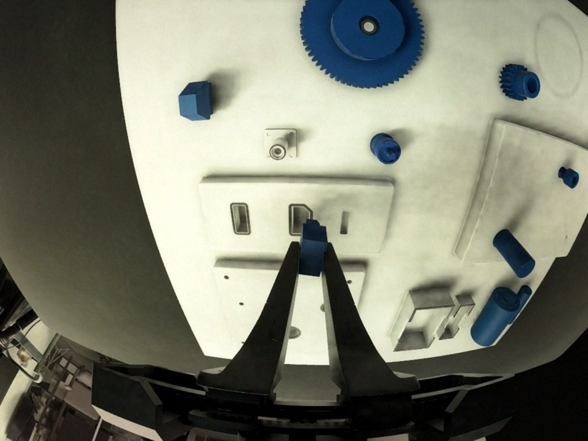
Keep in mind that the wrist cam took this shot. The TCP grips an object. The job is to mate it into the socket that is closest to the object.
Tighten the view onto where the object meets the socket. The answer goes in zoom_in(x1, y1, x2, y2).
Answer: zoom_in(260, 170, 370, 280)
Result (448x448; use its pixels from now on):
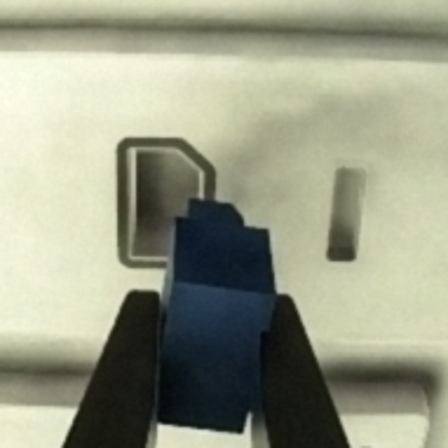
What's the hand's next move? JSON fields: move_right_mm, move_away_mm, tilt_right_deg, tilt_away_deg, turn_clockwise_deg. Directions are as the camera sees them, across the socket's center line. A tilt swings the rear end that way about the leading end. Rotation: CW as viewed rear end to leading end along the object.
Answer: {"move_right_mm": -6.2, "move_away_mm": -1.4, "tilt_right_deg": 0, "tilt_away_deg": 4, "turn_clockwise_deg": 0}
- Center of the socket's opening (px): [165, 206]
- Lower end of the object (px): [207, 253]
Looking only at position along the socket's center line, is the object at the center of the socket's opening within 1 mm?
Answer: No
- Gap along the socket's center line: 10.2 mm
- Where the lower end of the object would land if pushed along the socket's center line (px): [207, 214]
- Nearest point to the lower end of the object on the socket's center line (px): [163, 244]
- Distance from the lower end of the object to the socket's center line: 6.4 mm
